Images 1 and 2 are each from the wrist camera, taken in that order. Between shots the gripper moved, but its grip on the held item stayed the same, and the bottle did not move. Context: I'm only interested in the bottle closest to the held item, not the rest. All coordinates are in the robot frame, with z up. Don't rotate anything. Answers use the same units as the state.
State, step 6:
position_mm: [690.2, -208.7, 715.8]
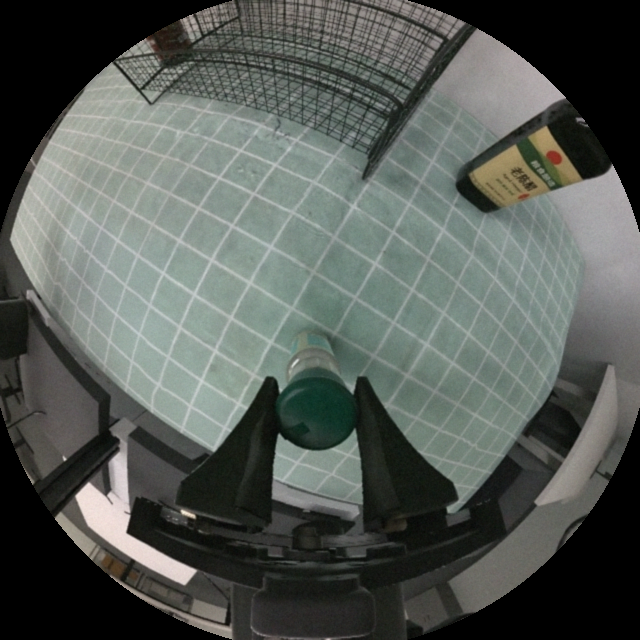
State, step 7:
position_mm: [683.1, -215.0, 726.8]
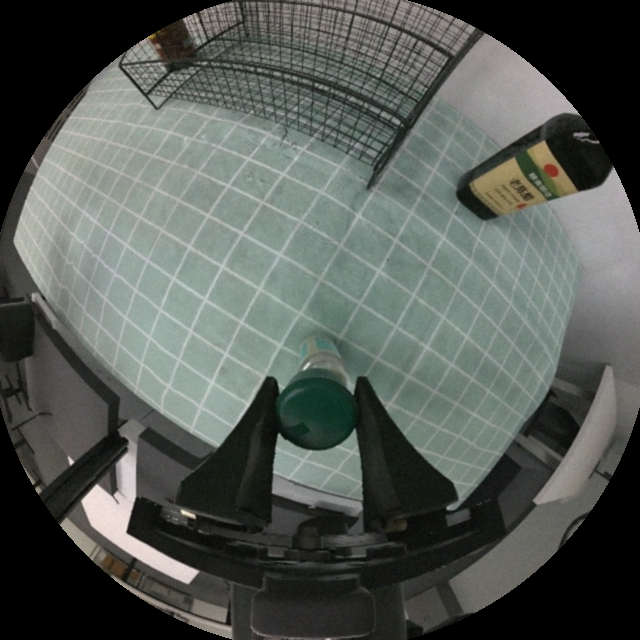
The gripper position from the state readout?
[683.1, -215.0, 726.8]
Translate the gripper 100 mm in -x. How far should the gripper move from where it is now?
[-100.0, 0.0, 0.0]
